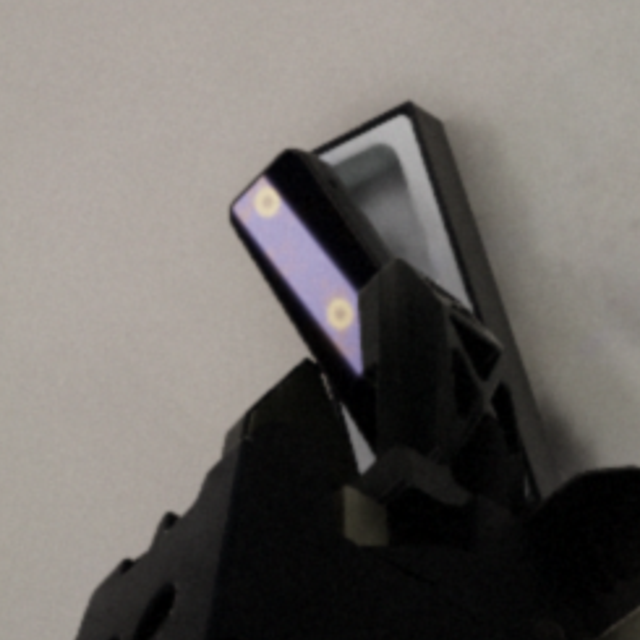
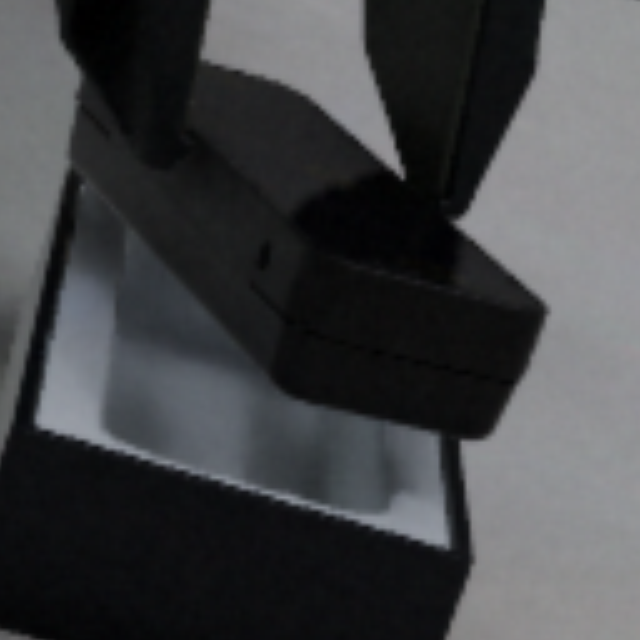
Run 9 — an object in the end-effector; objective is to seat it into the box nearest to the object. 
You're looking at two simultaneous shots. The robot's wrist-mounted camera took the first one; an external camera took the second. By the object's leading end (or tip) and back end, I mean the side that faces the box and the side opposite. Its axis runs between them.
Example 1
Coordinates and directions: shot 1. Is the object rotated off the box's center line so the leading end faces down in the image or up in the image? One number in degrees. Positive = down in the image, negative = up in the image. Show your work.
Leading end at [382, 317]
10 mm back along its center line: [362, 319]
If it were straight, that would be at [362, 317]
The difference has a component of 2.4 px down in the image
At about 4.31 px/mm, that's 2.4 / 4.31 = 0.6 mm
Its back end leans asin(0.6 / 10) = 3° that way, so its leading end points up in the image
Answer: -3
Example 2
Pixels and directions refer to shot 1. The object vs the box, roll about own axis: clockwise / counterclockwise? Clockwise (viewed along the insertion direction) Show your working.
Across its leading end, its midline runs from [294, 186] to [483, 469]
Matched to the box, that would run from [331, 159] to [437, 490]
So it's rolled about 18° counterclockwise
Answer: Counterclockwise
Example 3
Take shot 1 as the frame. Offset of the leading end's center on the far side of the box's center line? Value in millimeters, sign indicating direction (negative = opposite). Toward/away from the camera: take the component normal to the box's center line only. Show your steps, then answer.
Shot 1: leading end at [382, 317], box at [390, 319]
Shot 2: leading end at [263, 295], box at [253, 339]
Let g be the gap along the axis, d the offset away from shot 1's camera, and s the offset downward in shot 1
s ≈ -0.5 mm
In shot 1 it looks 2.0 mm out along the axis: 0.46 g + 0.89 d = 2.0
In shot 2 it looks 4.9 mm out along the axis: 0.96 g - 0.07 d + 0.27 s = 4.9
Solving: g = 5.2 mm, d = -0.4 mm
Answer: -0.4
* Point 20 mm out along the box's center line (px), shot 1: [350, 319]
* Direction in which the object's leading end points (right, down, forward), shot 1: [0.45, 0.03, 0.89]
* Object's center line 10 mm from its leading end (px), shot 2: [292, 209]
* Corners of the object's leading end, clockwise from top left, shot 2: [55, 156], [252, 208], [501, 453], [276, 401]
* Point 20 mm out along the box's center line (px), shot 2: [310, 171]
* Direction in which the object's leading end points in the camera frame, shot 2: [-0.35, 0.92, 0.18]
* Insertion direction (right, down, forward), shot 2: [-0.35, 0.91, 0.23]
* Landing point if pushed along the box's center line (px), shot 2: [248, 338]
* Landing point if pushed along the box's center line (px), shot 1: [391, 317]
